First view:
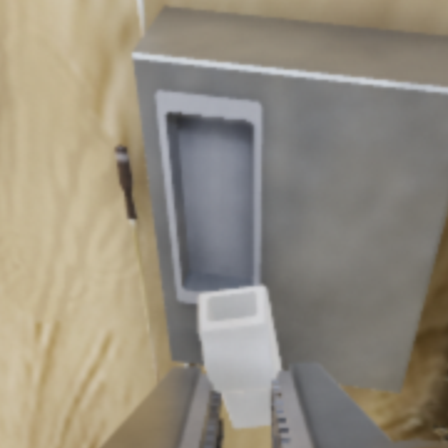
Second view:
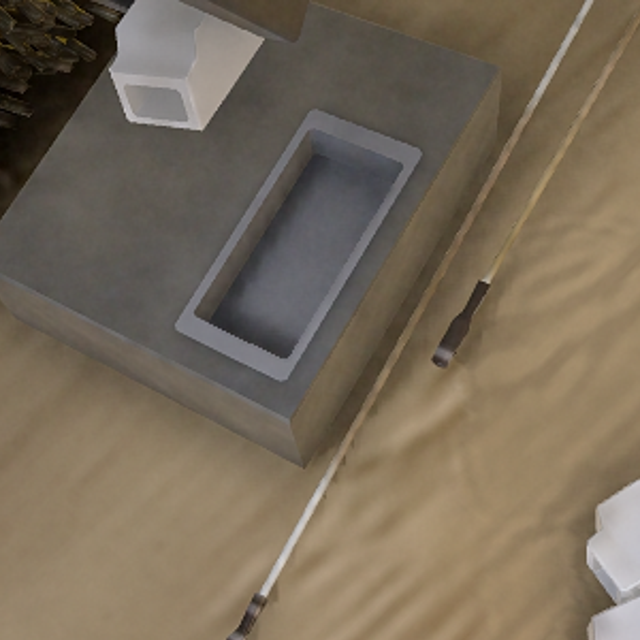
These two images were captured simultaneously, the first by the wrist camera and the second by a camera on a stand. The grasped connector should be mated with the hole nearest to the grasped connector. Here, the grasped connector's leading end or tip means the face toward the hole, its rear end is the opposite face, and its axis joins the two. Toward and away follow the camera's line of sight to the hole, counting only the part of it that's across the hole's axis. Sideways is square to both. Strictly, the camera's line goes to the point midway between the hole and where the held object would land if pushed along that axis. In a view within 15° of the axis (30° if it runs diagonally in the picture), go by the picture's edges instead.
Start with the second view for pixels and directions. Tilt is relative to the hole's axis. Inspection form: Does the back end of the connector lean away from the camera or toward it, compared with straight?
The back end leans 18° away from the camera.
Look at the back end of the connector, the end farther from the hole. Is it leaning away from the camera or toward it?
Away
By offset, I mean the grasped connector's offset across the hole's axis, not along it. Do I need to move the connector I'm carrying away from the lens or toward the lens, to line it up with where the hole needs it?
I need to move it toward the lens.
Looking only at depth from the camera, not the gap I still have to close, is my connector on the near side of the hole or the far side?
It's on the far side.
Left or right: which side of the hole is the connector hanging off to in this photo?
left
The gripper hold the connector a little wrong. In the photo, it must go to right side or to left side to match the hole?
Right side
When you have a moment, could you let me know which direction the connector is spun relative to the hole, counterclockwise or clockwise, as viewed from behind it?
Counterclockwise
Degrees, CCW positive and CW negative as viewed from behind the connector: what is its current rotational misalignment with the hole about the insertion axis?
8°
